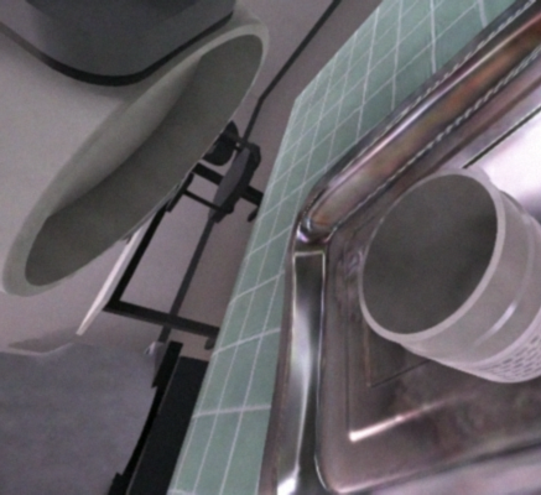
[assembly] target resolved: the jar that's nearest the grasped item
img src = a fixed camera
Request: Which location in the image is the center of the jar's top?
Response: (419, 248)

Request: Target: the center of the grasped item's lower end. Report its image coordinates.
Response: (166, 159)

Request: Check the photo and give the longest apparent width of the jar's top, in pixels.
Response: 189 px

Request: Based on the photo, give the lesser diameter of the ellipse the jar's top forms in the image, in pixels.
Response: 124 px

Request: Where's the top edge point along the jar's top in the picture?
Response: (465, 167)

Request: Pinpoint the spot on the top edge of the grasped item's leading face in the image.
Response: (270, 40)

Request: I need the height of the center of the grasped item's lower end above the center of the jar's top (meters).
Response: 0.0526 m

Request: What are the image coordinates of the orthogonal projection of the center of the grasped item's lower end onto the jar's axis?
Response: (197, 107)

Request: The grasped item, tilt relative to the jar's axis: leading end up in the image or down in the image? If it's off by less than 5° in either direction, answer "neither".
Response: Down

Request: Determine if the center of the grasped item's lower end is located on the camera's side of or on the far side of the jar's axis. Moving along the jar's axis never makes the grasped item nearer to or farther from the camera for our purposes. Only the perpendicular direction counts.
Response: Far side

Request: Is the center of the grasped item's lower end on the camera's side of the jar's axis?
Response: No

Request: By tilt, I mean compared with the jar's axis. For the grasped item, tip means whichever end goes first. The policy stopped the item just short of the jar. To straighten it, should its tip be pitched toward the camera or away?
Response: Its tip should be pitched away from the camera.

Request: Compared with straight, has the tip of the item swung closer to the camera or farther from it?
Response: closer
